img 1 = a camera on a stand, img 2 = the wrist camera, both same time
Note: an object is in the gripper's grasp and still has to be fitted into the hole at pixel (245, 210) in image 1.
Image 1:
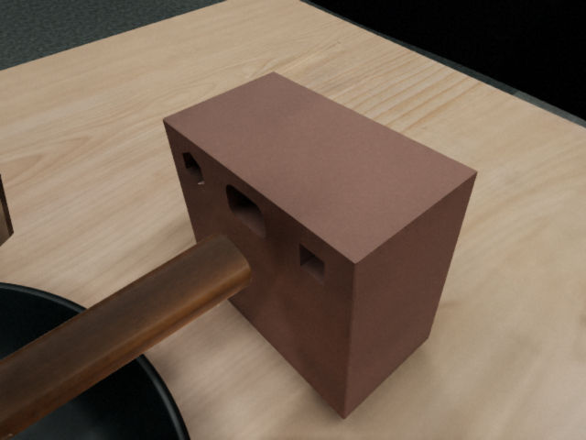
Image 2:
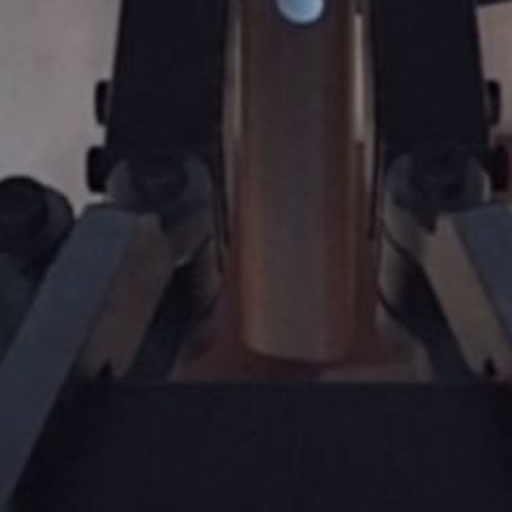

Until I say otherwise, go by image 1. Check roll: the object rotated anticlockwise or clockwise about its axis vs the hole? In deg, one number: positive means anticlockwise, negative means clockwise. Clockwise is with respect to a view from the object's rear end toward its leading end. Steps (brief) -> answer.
Across its leading end, its midline runs from (220, 234) to (255, 276)
Matched to the hole, that would run from (221, 239) to (255, 271)
So it's rolled about 17° clockwise
Answer: -17

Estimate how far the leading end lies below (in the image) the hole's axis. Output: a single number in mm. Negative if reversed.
9.9

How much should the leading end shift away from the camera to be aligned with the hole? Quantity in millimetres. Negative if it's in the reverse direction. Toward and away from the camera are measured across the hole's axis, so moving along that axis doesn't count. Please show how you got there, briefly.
Image 1: leading end at (237, 255), hole at (245, 210)
Image 2: leading end at (298, 339), hole at (375, 395)
Let g be the gap along the axis, d the offset away from image 1's camera, and s the offset downward in image 1
s ≈ 9.9 mm
In image 1 it looks 8.1 mm out along the axis: 0.92 g + 0.38 d - 0.01 s = 8.1
In image 2 it looks -12.2 mm across the axis (right is positive): 0.56 d - 0.83 s = -12.2
Solving: g = 11.8 mm, d = -7.1 mm
Answer: 7.1

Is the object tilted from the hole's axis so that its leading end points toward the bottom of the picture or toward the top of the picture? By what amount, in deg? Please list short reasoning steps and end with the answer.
Leading end at (237, 255)
50 mm back along its center line: (61, 365)
If it were straight, that would be at (61, 366)
The difference has a component of 1.3 px toward the top of the picture
At about 4.37 px/mm, that's 1.3 / 4.37 = 0.3 mm
Its rear end leans asin(0.3 / 50) = 0° that way
Answer: 0°

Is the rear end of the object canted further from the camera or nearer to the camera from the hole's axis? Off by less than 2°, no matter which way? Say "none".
none

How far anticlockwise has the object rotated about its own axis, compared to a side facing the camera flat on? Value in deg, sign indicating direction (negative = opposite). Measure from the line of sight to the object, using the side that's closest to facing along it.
22

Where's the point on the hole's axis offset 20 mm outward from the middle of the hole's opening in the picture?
(189, 243)

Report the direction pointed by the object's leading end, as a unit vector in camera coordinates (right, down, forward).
[0.75, -0.47, 0.46]

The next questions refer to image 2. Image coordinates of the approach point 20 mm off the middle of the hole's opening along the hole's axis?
(378, 301)

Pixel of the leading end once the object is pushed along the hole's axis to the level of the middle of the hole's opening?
(299, 394)

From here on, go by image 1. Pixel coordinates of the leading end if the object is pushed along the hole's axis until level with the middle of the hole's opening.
(270, 234)
